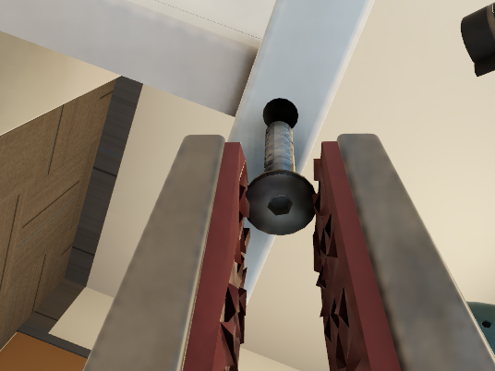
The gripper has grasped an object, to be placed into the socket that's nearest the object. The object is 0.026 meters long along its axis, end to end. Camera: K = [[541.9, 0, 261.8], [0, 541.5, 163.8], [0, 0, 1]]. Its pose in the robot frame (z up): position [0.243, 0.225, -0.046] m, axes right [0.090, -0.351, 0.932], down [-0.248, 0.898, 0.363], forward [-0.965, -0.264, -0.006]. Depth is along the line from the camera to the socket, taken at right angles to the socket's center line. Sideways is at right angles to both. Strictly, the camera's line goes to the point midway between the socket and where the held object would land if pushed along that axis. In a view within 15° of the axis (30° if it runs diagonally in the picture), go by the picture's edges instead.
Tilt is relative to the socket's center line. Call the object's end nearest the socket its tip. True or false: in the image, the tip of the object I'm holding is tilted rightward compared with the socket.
False
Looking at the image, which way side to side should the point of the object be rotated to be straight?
Right
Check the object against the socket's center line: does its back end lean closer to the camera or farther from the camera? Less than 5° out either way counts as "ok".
ok
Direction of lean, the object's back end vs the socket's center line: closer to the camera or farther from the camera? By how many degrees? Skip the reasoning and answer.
1° farther
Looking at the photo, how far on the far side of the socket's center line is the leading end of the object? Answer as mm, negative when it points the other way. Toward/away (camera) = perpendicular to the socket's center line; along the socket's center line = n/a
3
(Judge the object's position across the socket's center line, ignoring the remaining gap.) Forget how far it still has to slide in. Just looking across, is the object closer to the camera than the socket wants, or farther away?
farther away
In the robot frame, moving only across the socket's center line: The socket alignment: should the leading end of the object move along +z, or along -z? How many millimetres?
1 mm -z
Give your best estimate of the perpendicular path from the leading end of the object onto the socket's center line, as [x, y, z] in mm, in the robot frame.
[1.8, -2.2, -0.8]
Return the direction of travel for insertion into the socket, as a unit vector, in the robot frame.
[-0.78, -0.63, 0.00]
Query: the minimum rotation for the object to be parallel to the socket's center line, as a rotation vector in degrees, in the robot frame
[-5, 7, -1]
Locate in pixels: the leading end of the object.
(278, 132)
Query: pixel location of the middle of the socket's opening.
(280, 115)
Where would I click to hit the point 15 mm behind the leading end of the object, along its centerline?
(279, 169)
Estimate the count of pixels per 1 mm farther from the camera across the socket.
5.3
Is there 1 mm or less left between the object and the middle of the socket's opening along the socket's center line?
Yes
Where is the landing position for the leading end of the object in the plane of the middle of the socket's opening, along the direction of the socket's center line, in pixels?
(279, 131)
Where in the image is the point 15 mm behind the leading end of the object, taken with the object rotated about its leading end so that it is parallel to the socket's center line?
(266, 162)
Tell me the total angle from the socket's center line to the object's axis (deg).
9
